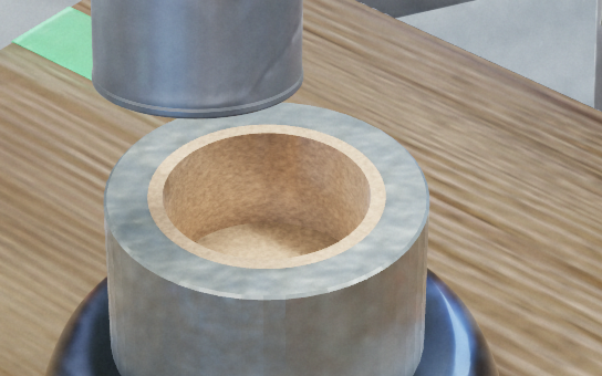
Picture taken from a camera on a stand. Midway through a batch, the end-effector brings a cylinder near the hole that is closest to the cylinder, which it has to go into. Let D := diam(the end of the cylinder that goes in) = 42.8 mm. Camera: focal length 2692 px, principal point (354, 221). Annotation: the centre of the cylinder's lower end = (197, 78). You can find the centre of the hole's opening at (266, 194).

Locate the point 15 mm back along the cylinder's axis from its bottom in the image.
(197, 9)
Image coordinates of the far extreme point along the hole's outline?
(264, 132)
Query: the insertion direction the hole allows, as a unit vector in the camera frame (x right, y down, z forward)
[-0.02, 0.79, 0.61]
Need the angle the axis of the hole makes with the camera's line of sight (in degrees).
53 deg
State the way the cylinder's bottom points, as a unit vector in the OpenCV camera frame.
[-0.01, 0.90, 0.43]
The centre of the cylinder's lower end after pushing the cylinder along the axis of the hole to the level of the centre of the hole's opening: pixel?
(201, 218)
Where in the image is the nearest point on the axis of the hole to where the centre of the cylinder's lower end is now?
(266, 55)
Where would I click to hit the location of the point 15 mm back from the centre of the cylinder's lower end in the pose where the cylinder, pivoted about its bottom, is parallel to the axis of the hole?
(196, 16)
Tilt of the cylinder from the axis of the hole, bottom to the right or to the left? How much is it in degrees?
0 deg
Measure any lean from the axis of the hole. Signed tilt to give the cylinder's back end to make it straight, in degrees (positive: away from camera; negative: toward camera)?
-12°
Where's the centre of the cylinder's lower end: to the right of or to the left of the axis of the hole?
left
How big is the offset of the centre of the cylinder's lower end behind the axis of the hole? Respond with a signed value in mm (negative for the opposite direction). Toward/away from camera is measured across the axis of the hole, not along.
-8.2
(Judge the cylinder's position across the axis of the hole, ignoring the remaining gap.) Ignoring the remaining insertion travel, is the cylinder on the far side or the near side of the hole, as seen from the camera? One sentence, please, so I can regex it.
It is on the near side.
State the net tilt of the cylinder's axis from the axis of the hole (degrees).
12 deg
